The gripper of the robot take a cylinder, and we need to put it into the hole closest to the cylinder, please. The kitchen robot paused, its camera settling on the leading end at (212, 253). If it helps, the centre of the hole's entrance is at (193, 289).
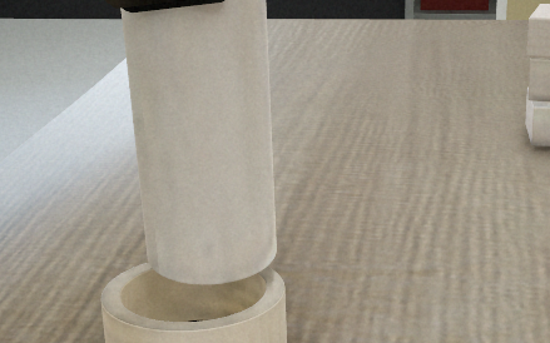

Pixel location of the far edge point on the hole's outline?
(192, 260)
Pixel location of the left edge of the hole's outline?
(119, 294)
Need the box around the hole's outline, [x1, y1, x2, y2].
[120, 260, 266, 321]
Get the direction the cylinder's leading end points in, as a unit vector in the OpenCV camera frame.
[0.01, 0.88, 0.47]
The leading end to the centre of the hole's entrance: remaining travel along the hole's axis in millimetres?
5 mm
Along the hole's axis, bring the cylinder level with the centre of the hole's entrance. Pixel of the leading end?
(213, 273)
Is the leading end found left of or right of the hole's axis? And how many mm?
right, 5 mm
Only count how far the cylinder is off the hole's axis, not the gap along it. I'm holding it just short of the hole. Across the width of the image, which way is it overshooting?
To the right.
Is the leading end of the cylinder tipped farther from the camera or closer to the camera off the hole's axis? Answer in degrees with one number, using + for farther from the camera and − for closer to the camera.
6
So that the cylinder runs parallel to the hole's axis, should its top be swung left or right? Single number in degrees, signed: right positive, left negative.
1
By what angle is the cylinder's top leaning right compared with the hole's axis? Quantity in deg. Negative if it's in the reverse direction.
-1
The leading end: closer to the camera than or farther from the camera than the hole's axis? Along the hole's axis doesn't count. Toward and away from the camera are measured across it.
farther
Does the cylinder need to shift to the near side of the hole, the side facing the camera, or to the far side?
near
